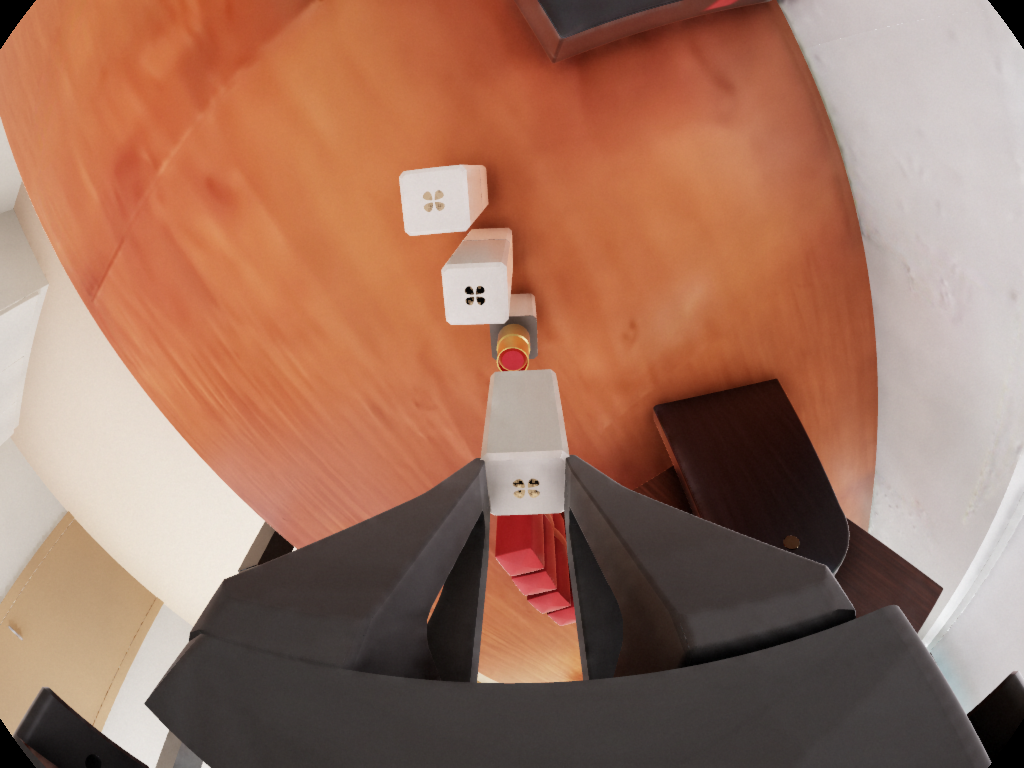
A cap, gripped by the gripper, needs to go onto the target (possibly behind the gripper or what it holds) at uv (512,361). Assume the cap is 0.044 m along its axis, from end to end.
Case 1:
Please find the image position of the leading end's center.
(524, 398)
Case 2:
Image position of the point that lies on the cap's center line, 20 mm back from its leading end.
(525, 433)
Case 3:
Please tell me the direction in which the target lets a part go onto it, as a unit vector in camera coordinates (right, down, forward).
[0.02, -0.49, 0.87]
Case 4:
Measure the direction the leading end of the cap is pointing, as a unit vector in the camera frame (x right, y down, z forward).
[0.01, -0.48, 0.88]
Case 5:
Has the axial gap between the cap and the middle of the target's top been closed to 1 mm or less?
No
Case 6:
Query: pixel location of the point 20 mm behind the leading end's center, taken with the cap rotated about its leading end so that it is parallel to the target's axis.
(524, 434)
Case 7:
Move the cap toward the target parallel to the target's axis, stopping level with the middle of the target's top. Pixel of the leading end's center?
(524, 356)
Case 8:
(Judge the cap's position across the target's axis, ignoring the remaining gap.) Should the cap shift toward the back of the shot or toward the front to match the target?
Toward the back
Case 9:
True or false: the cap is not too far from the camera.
True
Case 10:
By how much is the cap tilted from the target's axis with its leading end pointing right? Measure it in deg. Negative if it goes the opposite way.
0
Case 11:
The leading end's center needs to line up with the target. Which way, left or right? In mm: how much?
Left, 4.5 mm
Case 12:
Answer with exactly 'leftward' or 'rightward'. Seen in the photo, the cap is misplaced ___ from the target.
rightward
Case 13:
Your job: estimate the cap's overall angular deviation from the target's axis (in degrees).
1°
